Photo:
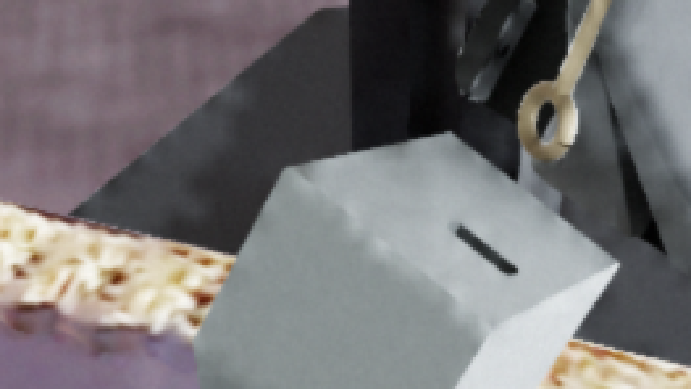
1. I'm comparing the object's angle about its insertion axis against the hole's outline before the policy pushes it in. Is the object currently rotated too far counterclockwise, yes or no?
No.
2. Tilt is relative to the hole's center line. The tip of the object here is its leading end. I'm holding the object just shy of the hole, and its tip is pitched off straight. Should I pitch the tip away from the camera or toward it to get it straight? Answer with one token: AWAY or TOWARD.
TOWARD
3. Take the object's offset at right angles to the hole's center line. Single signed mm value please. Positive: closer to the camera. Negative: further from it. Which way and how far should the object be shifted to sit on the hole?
-4.4
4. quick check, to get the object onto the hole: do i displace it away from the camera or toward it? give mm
away from the camera, 4.4 mm
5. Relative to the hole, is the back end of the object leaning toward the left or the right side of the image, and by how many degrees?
Toward the left side, 6 degrees
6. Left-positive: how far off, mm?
0.7 mm
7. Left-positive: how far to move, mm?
-0.7 mm
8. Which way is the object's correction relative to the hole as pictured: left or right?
Right
